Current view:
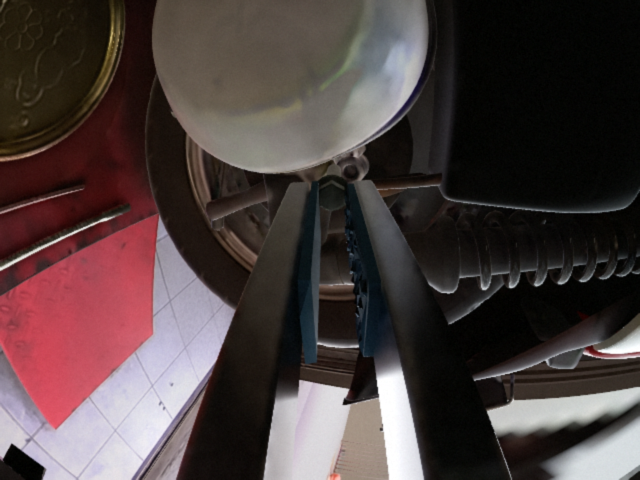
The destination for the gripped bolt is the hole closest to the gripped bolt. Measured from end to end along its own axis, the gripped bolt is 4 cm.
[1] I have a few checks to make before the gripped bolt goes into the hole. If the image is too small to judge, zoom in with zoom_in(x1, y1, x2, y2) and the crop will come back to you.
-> zoom_in(270, 120, 370, 220)
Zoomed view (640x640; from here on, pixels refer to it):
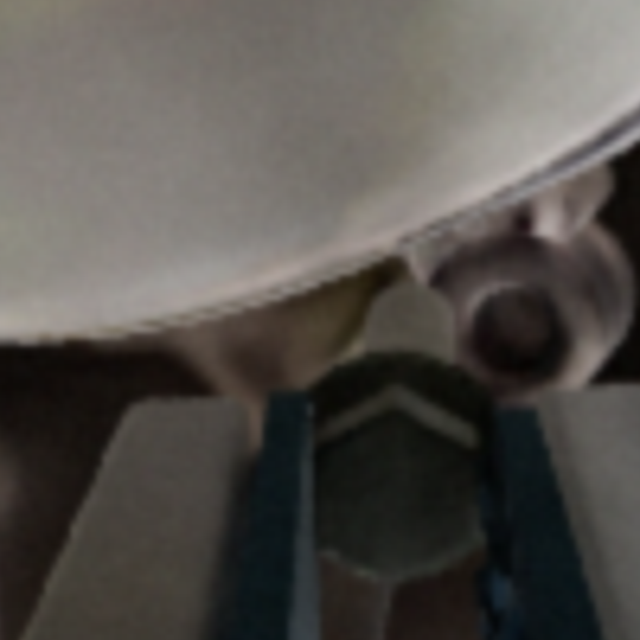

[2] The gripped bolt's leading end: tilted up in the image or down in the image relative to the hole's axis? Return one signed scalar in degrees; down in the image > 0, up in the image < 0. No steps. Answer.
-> -4

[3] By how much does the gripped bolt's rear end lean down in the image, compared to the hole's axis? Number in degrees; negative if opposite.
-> 4

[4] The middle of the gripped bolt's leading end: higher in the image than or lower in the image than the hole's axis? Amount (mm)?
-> 3.2 mm higher

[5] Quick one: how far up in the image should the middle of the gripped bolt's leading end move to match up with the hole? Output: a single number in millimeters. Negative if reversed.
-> -3.2

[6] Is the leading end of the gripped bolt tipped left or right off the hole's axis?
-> Left

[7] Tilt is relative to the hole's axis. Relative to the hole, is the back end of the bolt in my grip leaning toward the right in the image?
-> Yes
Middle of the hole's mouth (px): (508, 328)
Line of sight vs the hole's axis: 12°
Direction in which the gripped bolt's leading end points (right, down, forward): [0.07, -0.43, 0.90]

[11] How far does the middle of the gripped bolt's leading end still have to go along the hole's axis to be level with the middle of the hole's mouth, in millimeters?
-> Unclear when looking along the axis: about 11 to 27 mm. A look from the side would help.
